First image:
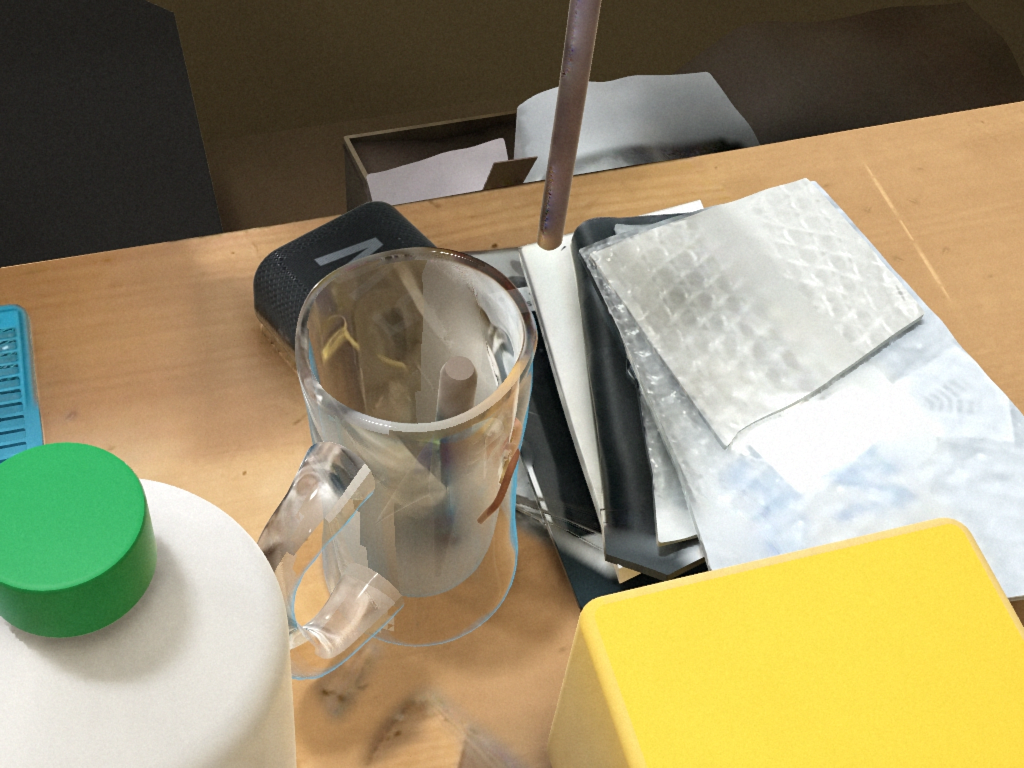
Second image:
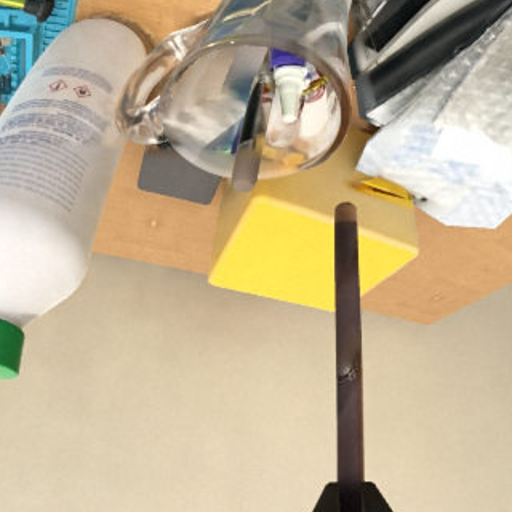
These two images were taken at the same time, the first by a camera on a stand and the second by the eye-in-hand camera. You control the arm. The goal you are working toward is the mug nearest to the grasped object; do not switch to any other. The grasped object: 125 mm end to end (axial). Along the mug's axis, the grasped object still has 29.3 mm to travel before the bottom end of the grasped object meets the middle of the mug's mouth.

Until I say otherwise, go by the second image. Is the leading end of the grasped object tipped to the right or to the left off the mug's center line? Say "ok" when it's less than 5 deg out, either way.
ok

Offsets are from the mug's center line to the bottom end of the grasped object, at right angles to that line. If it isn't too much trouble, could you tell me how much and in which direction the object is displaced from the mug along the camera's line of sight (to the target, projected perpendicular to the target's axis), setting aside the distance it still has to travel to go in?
14.0 mm away from the camera

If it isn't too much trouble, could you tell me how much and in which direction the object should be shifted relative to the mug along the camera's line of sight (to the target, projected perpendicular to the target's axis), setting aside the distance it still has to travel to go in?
14.0 mm toward the camera

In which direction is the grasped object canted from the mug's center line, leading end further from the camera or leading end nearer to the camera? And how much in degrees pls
1 deg nearer
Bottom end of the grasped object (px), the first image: (548, 243)
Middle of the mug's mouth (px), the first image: (415, 334)
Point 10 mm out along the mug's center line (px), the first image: (416, 313)
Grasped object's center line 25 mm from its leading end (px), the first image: (558, 180)
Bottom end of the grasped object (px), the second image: (345, 206)
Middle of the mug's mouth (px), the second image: (252, 119)
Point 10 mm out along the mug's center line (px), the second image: (249, 136)
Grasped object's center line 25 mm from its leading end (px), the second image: (346, 266)
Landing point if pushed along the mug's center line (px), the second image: (344, 151)
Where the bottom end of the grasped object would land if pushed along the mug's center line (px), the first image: (539, 309)
